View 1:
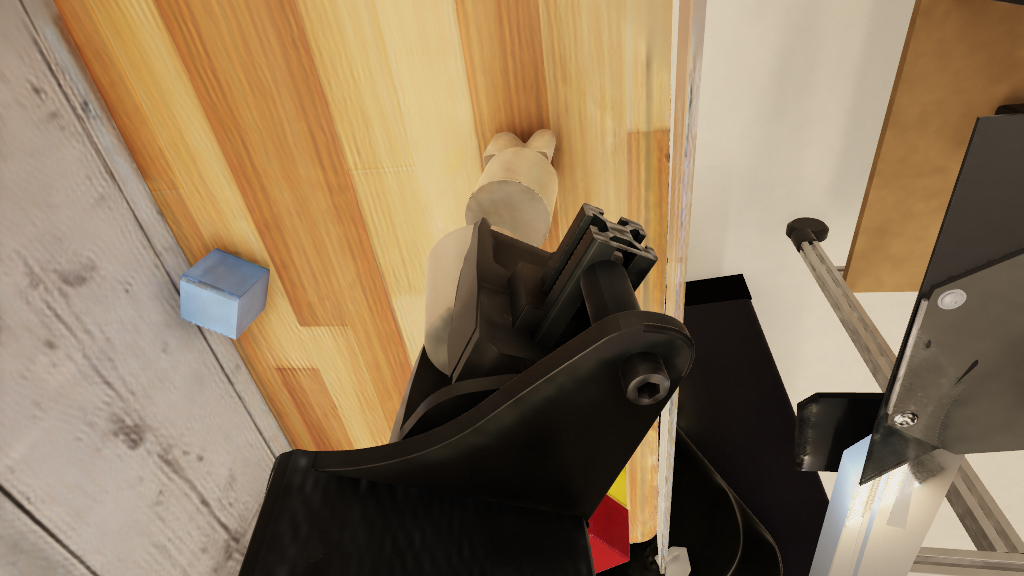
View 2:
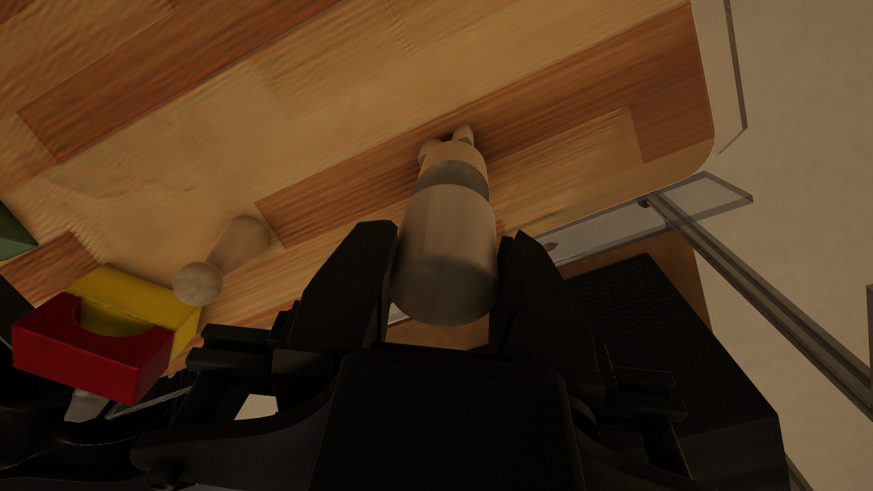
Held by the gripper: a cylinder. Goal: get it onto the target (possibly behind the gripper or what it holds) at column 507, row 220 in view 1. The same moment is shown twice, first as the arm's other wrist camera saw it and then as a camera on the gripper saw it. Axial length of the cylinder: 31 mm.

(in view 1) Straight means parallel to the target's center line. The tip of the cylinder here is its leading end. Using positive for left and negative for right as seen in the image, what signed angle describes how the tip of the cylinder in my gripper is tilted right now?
16°
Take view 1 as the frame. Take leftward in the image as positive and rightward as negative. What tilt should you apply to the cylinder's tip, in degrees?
-16°
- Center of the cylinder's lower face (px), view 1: (478, 266)
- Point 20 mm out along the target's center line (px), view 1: (496, 251)
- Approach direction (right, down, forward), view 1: [0.15, -0.56, 0.81]
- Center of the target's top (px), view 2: (451, 196)
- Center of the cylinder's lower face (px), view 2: (448, 220)
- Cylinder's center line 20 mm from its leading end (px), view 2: (445, 266)
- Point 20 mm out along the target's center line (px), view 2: (449, 217)
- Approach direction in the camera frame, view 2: [0.06, -0.45, 0.89]
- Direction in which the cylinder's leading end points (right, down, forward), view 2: [0.07, -0.68, 0.73]
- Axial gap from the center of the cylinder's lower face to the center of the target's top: 30.4 mm
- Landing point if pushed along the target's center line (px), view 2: (451, 188)
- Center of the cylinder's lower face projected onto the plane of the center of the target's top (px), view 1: (497, 217)
